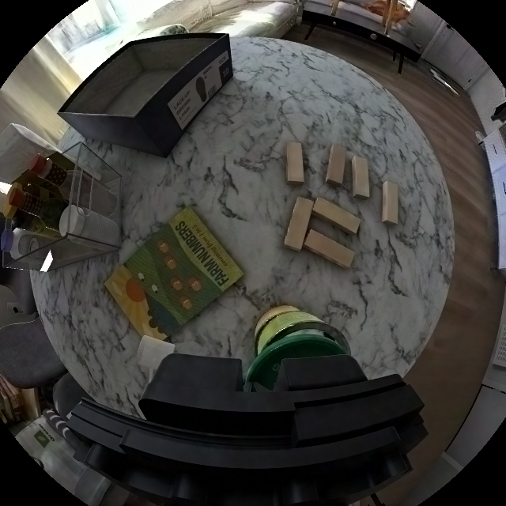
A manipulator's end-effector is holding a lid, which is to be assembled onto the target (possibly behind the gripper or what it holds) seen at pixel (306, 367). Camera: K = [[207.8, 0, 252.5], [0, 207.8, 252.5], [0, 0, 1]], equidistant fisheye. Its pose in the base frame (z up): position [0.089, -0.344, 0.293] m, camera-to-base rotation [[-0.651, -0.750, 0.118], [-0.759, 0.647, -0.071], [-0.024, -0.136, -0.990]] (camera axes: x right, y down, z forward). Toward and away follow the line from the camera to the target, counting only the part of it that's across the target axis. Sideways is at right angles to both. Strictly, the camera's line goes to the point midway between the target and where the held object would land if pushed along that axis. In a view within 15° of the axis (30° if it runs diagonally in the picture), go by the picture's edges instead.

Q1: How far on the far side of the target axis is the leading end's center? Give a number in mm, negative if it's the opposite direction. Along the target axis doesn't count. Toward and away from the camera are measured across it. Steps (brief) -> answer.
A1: Leading end at (300, 383), target at (306, 367)
Gap along the axis ≈ 14.1 mm
Pushed straight on, it lands at (297, 376)
Its miss has a component of 3.9 px away from the camera
Scale that way ≈ 0.97 px/mm
Offset = 3.9 / 0.97 = 4.0 mm
Answer: 4.0
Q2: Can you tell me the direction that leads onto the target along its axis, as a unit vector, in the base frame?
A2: [0.00, 0.00, -1.00]
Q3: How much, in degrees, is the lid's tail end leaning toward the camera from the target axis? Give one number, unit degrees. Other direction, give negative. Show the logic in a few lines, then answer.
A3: Leading end at (300, 383)
10 mm back along its center line: (303, 389)
If it were straight, that would be at (302, 389)
The difference has a component of 0.5 px away from the camera
At about 1.03 px/mm, that's 0.5 / 1.03 = 0.5 mm
Its tail end leans asin(0.5 / 10) = 3° that way, so its leading end points toward the camera
Answer: -3
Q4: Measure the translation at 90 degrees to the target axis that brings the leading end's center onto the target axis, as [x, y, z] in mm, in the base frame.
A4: [1.2, -11.0, 0.0]
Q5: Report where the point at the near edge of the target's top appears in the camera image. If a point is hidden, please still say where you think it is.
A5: (286, 326)
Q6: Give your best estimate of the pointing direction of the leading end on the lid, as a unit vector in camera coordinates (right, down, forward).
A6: [0.00, 0.09, 1.00]
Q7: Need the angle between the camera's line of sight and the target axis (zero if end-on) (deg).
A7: 27
